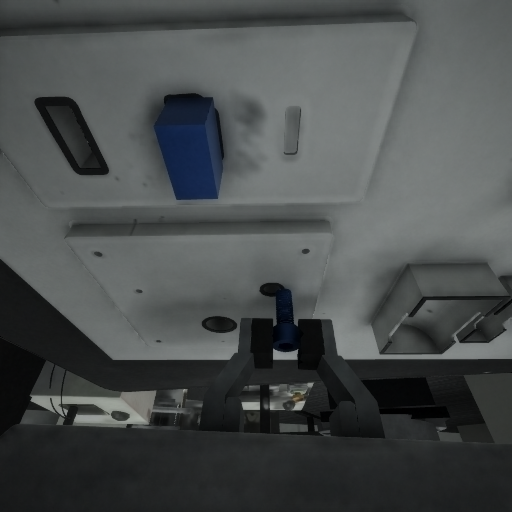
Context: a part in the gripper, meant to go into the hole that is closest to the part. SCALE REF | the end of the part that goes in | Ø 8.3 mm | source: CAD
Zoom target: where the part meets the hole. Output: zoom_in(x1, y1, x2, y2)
zoom_in(240, 260, 340, 360)
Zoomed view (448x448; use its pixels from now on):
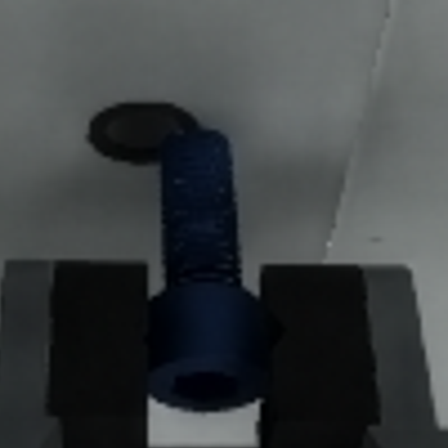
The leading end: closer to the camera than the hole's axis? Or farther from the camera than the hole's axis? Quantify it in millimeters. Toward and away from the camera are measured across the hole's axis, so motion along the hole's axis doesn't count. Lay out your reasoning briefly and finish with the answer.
Leading end at [194, 144], hole at [144, 133]
Gap along the axis ≈ 0.7 mm
Pushed straight in, it lands at [194, 139]
Its miss has a component of 8.0 px farther from the camera
Scale that way ≈ 4.92 px/mm
Offset = 8.0 / 4.92 = 1.6 mm
=> farther, 1.6 mm
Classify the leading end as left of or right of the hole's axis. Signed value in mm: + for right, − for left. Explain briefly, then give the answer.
Leading end at [194, 144], hole at [144, 133]
Gap along the axis ≈ 0.7 mm
Pushed straight in, it lands at [194, 139]
Its miss has a component of 49.6 px right
Scale that way ≈ 8.81 px/mm
Offset = 49.6 / 8.81 = 5.6 mm
=> 5.6
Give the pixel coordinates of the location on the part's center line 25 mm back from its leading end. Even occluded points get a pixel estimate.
[204, 351]
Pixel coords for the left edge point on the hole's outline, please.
[105, 135]
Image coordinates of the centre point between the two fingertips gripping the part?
[202, 277]
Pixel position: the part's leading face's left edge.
[158, 145]
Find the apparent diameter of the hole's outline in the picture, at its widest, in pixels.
78 px
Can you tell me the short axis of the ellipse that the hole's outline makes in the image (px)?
44 px
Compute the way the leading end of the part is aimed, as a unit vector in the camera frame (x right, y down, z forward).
[0.02, -0.74, 0.67]
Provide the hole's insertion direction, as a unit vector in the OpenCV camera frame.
[0.01, -0.76, 0.65]
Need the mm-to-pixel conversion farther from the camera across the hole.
5.0
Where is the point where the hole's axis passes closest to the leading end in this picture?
[144, 139]
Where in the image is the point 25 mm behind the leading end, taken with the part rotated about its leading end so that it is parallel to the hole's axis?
[208, 353]
